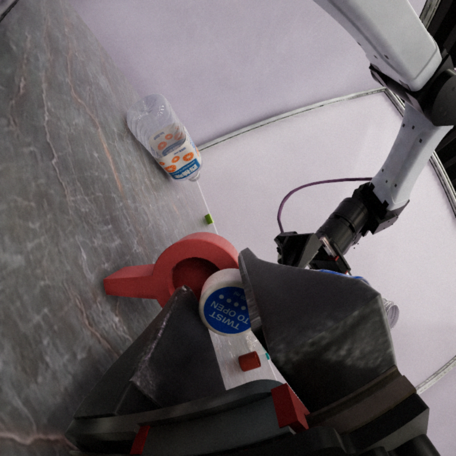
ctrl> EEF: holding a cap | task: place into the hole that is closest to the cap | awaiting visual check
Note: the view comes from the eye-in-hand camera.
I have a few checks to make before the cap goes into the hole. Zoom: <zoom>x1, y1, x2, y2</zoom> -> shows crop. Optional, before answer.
<zoom>100, 160, 330, 390</zoom>
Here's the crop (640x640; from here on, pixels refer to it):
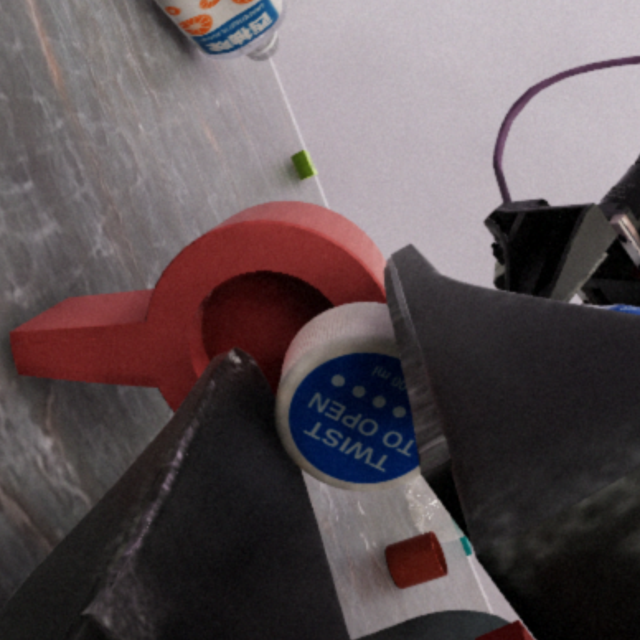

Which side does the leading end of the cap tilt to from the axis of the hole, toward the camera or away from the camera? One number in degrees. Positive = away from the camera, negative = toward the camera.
-3

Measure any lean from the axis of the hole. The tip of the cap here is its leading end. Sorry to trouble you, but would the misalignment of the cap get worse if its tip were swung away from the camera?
No

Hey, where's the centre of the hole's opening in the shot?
[268, 350]

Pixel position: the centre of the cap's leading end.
[366, 379]

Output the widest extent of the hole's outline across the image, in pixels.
164 px

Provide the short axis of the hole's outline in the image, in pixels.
149 px

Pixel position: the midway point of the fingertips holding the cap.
[356, 373]

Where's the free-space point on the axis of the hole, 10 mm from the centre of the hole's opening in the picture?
[258, 369]

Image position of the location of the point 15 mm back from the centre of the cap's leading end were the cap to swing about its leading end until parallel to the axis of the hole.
[363, 415]

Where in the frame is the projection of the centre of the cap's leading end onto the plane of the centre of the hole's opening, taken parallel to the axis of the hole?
[366, 367]

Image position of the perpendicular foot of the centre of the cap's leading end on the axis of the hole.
[262, 361]
